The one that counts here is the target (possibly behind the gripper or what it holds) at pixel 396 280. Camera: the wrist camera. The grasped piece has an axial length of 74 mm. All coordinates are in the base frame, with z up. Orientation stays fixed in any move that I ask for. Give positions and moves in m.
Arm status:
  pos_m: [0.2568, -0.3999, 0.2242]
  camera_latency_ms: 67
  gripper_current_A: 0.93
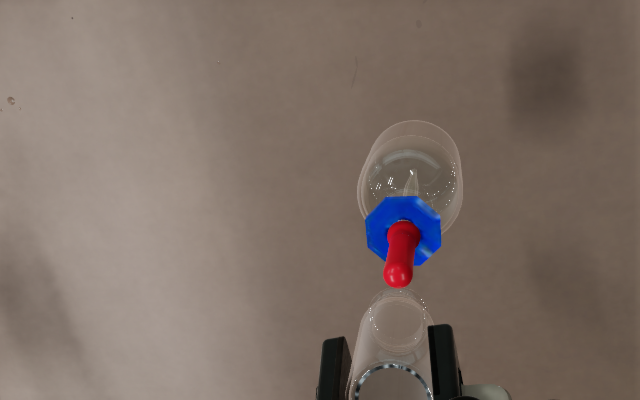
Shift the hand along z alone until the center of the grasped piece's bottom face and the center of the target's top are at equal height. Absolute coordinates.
[0.2568, -0.3999, 0.1942]
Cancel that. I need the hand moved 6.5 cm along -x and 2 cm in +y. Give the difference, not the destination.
[-0.0650, 0.0200, 0.0000]
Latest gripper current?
0.93 A
